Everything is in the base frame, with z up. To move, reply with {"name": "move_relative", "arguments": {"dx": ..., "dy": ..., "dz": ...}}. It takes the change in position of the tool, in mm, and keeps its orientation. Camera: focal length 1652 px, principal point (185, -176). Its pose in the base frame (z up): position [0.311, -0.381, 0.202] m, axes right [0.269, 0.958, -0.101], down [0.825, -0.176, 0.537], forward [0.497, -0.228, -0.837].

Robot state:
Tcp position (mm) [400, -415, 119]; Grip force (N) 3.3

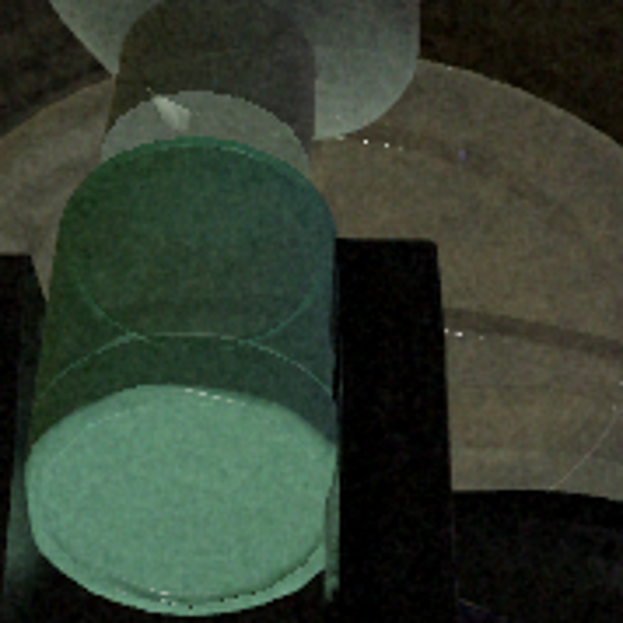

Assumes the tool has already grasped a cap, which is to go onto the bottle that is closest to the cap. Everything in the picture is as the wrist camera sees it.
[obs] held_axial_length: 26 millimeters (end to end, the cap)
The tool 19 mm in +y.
{"name": "move_relative", "arguments": {"dx": 0, "dy": 19, "dz": 0}}
